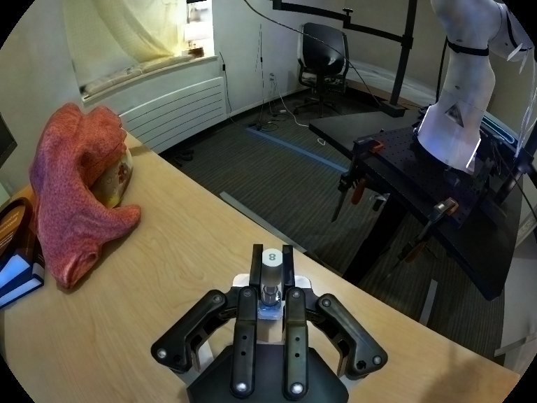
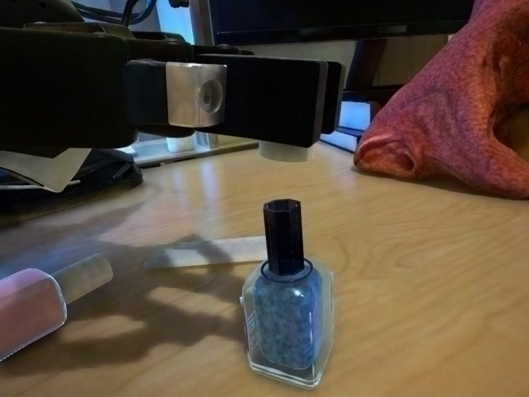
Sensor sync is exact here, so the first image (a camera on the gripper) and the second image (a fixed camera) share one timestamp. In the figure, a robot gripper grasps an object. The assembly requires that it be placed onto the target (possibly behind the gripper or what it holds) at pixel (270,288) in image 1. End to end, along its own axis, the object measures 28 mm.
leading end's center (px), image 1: (270, 278)
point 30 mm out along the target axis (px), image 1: (271, 274)
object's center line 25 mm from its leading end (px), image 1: (272, 259)
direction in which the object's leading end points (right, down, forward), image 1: [-0.03, 0.81, 0.59]
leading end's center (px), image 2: (286, 154)
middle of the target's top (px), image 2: (282, 205)
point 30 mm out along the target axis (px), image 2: (275, 115)
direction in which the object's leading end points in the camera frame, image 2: [-0.06, 0.92, 0.39]
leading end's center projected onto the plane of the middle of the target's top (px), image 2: (289, 205)
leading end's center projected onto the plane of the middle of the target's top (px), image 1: (270, 285)
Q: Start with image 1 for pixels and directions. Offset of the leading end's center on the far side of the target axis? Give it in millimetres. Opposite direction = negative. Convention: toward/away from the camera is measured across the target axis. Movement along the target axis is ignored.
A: 2.7
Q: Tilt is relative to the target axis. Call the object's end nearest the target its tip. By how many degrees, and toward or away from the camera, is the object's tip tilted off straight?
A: 10 degrees, toward the camera.
